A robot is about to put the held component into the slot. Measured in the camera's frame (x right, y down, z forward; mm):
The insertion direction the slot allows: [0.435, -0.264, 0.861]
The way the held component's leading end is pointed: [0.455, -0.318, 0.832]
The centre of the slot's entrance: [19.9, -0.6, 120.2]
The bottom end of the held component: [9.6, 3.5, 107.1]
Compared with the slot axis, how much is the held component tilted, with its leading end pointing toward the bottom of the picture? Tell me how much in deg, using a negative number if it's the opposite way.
-3
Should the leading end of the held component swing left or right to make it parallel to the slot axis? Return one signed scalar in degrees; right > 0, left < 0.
-1
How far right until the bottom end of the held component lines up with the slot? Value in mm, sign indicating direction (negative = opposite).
3.4
